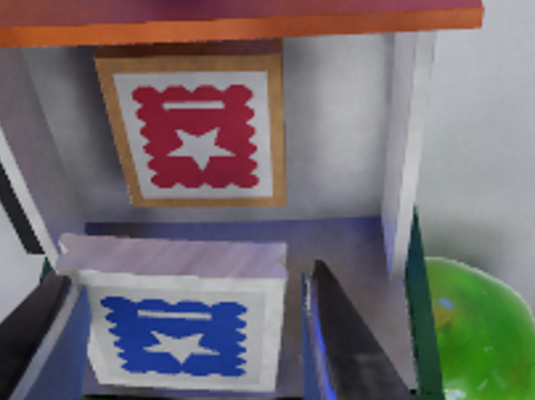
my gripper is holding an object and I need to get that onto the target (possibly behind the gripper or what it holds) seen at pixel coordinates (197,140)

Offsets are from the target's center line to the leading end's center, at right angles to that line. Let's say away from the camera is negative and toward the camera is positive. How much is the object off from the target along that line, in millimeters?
-4.8 mm
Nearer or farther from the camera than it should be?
farther
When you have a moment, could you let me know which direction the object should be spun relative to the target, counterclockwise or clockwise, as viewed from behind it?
Counterclockwise
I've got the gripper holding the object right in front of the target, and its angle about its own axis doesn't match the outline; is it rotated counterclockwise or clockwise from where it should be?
It's rotated 3° clockwise from where it should be.
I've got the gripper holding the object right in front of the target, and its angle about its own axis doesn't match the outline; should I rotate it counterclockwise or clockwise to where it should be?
Rotate it 3° counterclockwise.
